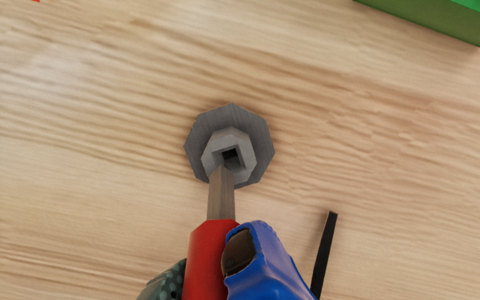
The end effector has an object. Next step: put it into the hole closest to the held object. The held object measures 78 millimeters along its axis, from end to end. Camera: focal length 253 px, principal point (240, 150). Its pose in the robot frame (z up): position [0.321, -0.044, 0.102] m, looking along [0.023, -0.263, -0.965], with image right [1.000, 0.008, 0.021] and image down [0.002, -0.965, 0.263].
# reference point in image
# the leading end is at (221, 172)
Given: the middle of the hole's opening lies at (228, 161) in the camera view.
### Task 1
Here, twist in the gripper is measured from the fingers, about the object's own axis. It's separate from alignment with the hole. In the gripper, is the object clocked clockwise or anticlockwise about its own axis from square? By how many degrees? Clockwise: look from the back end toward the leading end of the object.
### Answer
Anticlockwise, 9°
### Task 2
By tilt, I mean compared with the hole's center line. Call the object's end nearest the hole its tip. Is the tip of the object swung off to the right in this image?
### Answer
No.
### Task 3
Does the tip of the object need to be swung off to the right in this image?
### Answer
Yes.
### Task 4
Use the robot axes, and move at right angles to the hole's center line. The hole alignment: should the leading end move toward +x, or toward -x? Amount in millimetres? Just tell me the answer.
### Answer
+x, 3.1 mm
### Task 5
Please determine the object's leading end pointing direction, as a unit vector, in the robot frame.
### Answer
[-0.03, 0.32, -0.95]
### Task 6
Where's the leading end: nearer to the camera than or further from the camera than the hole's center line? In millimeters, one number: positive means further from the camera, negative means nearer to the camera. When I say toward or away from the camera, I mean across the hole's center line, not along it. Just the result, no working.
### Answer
3.8
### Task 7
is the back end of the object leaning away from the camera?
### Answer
yes
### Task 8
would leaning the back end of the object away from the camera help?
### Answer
no
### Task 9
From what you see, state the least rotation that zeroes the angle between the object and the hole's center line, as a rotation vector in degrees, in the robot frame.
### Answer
[-19, -2, 0]
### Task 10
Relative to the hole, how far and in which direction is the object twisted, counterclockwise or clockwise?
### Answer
It's twisted 29° counterclockwise.
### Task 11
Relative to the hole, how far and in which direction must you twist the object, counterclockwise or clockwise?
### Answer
Twist it 29° clockwise.
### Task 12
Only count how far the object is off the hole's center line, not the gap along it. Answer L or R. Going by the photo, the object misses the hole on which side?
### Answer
L
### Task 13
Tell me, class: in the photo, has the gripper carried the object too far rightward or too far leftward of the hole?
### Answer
It has carried it too far leftward.
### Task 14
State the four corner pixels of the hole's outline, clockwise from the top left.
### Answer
(212, 153), (237, 145), (245, 169), (220, 176)
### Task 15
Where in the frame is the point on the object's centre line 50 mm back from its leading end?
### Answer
(220, 284)
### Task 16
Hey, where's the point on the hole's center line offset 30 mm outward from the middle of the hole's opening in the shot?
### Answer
(227, 187)
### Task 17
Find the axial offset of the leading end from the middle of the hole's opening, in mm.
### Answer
5.0 mm
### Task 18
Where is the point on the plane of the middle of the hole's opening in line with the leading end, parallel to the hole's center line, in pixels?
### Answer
(222, 168)
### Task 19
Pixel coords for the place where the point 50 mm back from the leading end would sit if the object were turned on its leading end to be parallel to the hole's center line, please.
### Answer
(212, 240)
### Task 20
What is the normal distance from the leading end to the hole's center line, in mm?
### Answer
4.7 mm
